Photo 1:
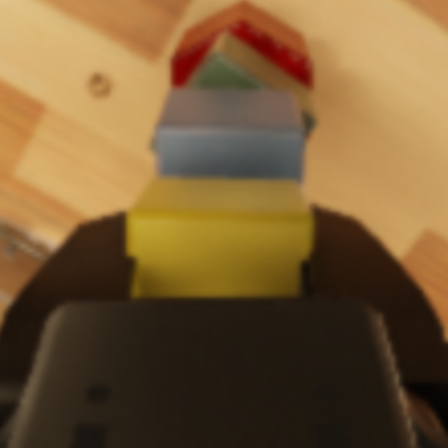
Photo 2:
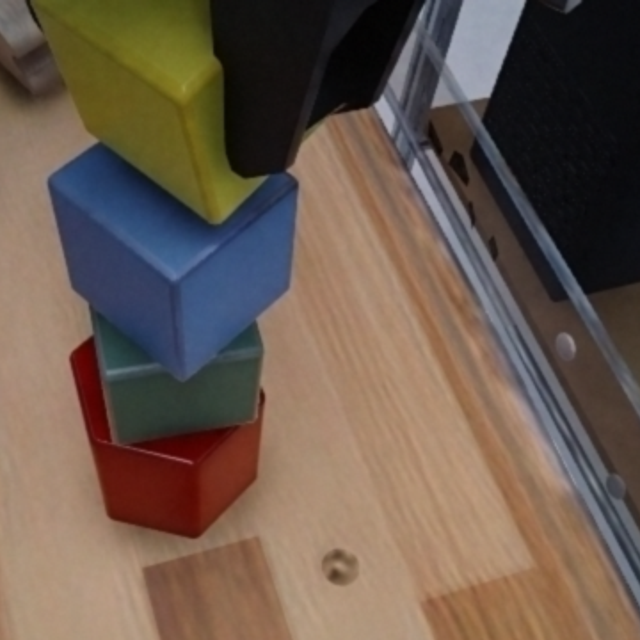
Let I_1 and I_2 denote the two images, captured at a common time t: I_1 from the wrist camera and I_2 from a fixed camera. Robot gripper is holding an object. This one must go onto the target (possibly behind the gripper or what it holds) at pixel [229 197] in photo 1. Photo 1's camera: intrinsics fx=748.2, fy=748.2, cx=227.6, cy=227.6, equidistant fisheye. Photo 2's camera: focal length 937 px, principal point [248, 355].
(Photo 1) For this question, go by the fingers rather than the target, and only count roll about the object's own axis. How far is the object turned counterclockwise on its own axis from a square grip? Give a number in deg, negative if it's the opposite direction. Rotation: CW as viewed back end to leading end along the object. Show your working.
Across its leading end, its midline runs from [148, 250] to [297, 254]
Square in the fingers, that would run from [148, 252] to [297, 252]
So it's rolled about 2° clockwise
=> -2

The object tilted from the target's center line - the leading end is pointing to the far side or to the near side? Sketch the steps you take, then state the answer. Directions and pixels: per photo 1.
If it were straight, the object would be seen about 28° from end-on
It's seen about 16° from end-on
Its back end leans 28 - 16 = 12° to the near side, so its leading end points to the far side
=> Far side

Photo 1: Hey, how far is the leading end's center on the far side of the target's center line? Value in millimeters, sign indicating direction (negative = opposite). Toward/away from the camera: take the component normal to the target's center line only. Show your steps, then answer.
Photo 1: leading end at [222, 252], target at [229, 197]
Photo 2: leading end at [214, 118], target at [174, 177]
Let g be the gap along the axis, d the offset away from photo 1's camera, and s the offset to the right in photo 1
s ≈ 0.5 mm
In photo 1 it looks 10.6 mm out along the axis: 0.4 g + 0.91 d = 10.6
In photo 2 it looks 9.0 mm out along the axis: 0.67 g + 0.44 d + 0.6 s = 9.0
Solving: g = 7.5 mm, d = 8.4 mm
=> 8.4
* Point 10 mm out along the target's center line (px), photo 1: [225, 219]
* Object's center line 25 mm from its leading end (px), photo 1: [216, 295]
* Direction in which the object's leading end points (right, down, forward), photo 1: [0.03, -0.24, 0.97]
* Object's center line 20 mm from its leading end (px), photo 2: [193, 25]
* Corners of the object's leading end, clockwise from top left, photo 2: [83, 132], [211, 17], [347, 104], [216, 232]
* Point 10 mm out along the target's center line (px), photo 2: [173, 132]
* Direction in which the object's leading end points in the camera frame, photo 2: [0.10, 0.41, 0.91]
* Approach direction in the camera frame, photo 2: [-0.06, 0.52, 0.85]
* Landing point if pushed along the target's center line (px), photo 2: [212, 152]
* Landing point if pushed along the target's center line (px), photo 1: [225, 234]
